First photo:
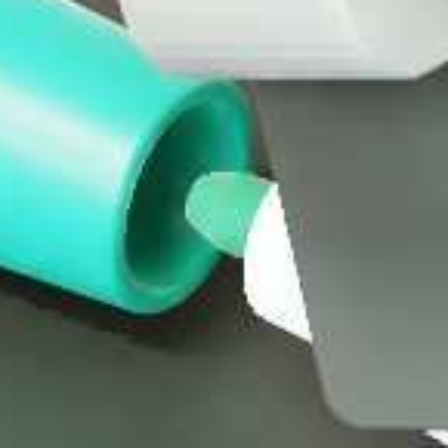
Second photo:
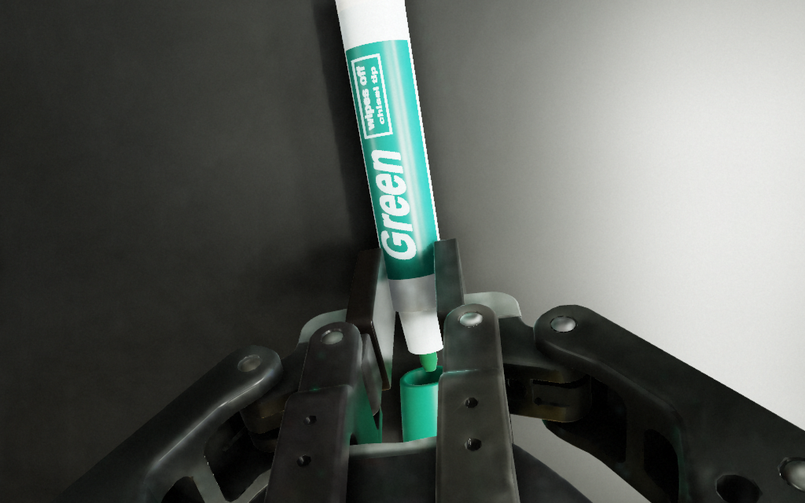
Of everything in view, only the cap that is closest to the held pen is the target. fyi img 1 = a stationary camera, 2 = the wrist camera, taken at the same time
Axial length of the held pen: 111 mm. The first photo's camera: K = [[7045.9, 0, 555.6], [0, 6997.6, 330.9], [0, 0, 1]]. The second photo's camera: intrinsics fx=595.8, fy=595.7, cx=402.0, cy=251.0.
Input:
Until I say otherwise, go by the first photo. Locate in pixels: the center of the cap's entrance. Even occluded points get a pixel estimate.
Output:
[185, 196]
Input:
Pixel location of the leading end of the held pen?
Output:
[198, 197]
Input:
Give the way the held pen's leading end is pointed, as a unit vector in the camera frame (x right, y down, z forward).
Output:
[-0.84, -0.33, 0.43]
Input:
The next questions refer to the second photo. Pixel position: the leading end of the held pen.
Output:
[430, 370]
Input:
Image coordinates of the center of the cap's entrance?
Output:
[425, 376]
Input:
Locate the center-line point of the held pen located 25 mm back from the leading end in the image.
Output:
[417, 290]
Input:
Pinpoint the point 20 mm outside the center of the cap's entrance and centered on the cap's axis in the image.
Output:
[415, 313]
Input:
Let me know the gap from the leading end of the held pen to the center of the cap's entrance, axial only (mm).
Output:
2.3
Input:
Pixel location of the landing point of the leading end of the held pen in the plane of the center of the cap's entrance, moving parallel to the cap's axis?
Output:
[431, 377]
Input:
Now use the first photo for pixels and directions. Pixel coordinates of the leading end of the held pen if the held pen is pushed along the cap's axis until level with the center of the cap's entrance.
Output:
[168, 186]
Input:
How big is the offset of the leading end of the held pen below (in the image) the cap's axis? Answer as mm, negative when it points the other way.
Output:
-0.2
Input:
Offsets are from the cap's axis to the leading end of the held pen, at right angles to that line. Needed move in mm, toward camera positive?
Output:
-2.4 mm
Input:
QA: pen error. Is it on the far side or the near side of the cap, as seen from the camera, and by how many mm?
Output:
Near side, 2.4 mm
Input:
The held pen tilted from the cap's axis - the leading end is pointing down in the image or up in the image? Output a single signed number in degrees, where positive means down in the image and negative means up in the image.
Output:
-1
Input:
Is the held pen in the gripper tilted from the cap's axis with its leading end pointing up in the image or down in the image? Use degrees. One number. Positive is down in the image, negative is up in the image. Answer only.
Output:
-1
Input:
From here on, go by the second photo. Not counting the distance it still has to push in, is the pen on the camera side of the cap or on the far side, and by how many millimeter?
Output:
On the camera side, 1.7 mm.
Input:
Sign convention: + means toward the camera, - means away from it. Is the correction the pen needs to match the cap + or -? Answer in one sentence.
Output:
The correction is -.
